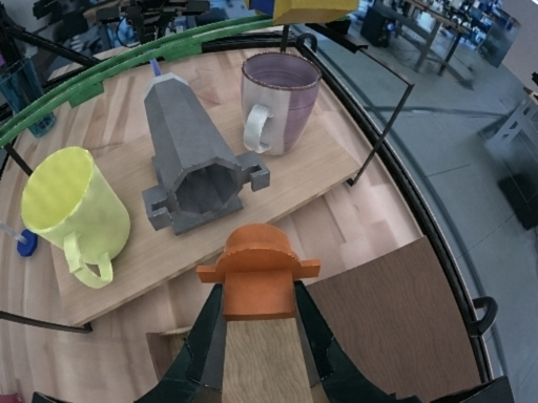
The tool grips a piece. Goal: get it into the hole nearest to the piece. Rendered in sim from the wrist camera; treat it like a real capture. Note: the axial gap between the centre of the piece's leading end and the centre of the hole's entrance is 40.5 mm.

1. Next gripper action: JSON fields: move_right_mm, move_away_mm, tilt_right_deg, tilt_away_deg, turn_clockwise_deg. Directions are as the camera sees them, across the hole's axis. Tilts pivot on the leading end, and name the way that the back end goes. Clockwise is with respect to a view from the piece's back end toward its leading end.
{"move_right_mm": -11.8, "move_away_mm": -15.9, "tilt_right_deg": 22, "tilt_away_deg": 19, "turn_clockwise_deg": 0}
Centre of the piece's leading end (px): (257, 244)
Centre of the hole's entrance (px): (207, 190)
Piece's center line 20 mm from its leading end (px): (258, 272)
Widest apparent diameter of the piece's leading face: 62 px
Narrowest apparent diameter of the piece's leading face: 41 px
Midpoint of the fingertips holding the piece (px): (259, 287)
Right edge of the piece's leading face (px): (288, 237)
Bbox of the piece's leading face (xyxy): [226, 222, 289, 263]
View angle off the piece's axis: 49°
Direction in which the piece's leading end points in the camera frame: [-0.05, -0.63, 0.78]
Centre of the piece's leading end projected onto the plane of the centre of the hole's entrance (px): (230, 196)
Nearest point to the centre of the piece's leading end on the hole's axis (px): (233, 243)
